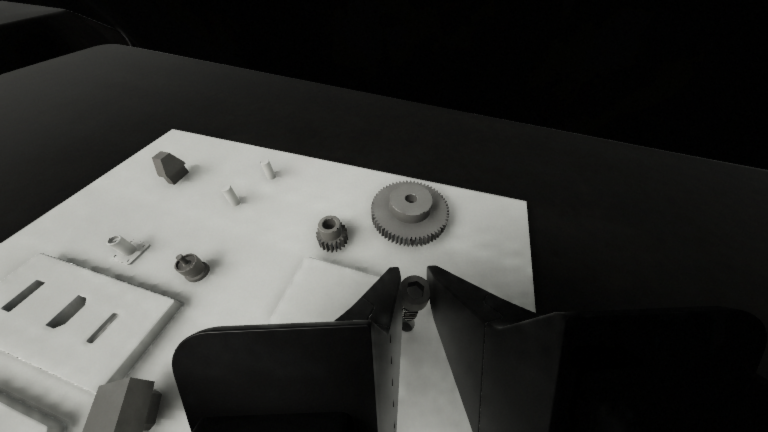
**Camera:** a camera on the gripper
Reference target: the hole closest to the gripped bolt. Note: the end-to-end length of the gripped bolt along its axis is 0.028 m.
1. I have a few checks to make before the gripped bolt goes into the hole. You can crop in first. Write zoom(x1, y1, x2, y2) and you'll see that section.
zoom(370, 260, 470, 360)
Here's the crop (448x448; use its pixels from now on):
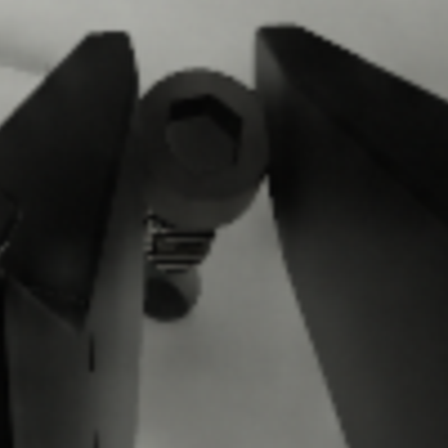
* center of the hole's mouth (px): [164, 282]
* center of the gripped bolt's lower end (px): [174, 234]
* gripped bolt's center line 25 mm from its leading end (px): [199, 145]
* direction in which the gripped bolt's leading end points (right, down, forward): [-0.01, 0.63, 0.78]
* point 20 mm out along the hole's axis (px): [178, 228]
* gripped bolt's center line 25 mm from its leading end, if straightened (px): [197, 143]
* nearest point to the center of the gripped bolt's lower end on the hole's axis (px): [180, 221]
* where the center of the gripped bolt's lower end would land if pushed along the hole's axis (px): [159, 293]
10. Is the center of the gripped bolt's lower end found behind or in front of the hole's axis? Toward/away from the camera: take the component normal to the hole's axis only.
in front
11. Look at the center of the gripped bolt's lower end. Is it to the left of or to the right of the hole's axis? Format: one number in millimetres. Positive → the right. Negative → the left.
-0.2
